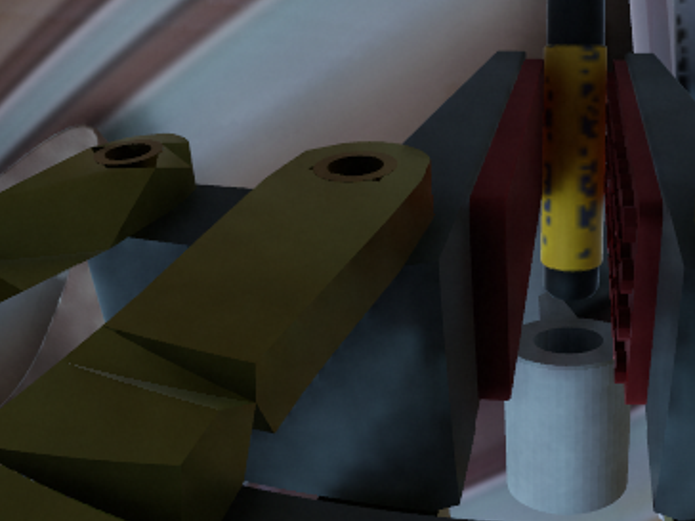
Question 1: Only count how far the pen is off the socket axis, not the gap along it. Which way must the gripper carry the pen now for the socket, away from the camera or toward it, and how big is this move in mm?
Toward the camera, 8.9 mm.
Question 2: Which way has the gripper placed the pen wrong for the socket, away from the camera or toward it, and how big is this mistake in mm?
Away from the camera, 8.9 mm.
